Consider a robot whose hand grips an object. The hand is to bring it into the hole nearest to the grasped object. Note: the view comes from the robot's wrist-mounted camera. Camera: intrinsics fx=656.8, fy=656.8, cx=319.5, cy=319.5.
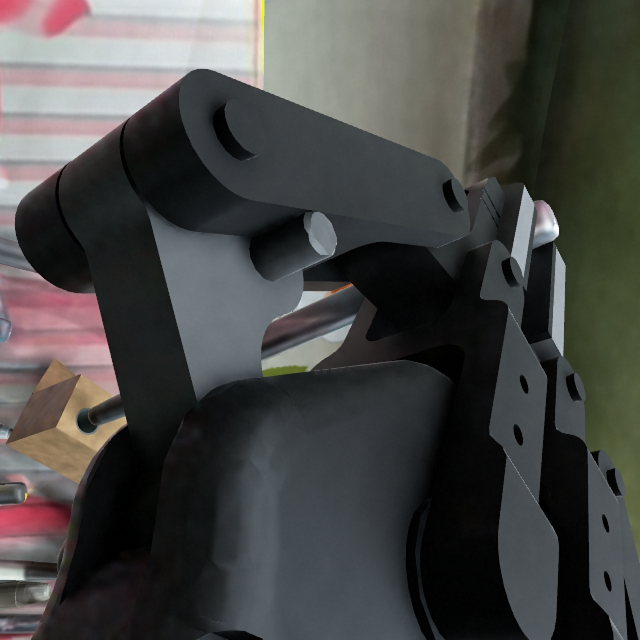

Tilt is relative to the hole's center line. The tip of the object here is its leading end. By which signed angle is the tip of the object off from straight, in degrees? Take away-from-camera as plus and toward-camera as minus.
-6°

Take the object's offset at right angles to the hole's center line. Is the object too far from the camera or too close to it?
Too close to the camera, by 0.9 mm.

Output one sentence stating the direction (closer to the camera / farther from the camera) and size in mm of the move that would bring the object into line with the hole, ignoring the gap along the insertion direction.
Move it 0.9 mm farther from the camera.

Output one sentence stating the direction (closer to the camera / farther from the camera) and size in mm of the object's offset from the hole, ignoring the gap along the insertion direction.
The object is 0.9 mm closer to the camera.

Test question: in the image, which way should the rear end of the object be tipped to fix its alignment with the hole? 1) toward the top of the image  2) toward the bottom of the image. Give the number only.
2

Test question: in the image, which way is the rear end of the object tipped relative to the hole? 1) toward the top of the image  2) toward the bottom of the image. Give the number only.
1
